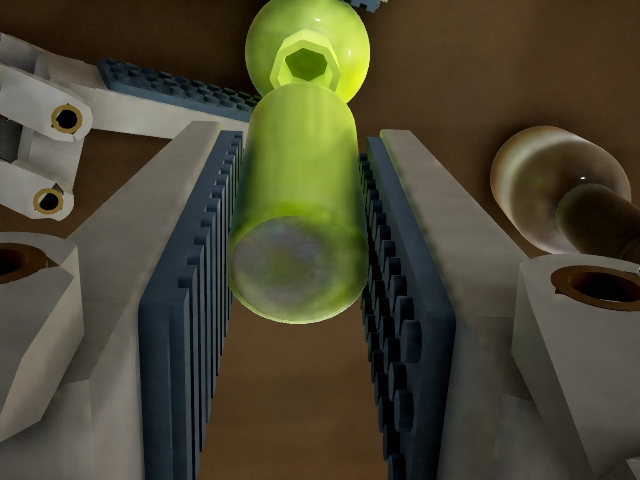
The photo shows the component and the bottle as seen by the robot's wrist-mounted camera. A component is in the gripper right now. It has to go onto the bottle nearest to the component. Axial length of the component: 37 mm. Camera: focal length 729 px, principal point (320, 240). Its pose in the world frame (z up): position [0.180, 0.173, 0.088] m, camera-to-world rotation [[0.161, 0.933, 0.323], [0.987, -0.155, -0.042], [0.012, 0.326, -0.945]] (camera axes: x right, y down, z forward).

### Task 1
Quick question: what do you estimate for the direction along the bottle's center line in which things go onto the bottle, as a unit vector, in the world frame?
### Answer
[0.00, 0.00, -1.00]

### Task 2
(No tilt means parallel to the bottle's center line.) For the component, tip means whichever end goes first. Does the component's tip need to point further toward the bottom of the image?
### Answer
Yes

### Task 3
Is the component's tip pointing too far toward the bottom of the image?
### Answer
No

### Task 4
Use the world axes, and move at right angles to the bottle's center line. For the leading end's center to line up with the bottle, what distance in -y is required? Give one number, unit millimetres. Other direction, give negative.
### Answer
-1.3

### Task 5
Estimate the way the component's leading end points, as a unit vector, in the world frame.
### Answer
[-0.26, 0.05, -0.96]

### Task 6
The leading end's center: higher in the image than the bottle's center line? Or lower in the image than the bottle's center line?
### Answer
lower

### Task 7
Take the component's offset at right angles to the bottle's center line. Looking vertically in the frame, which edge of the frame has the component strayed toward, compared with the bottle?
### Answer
The bottom edge
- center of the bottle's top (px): (305, 76)
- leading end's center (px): (302, 130)
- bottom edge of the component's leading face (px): (303, 176)
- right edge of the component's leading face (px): (355, 130)
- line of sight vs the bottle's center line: 6.3°

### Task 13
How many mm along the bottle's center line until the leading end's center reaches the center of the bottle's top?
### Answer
Unclear when looking along the axis: about 16 to 31 mm. A side view would help.
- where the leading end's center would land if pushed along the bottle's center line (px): (303, 109)
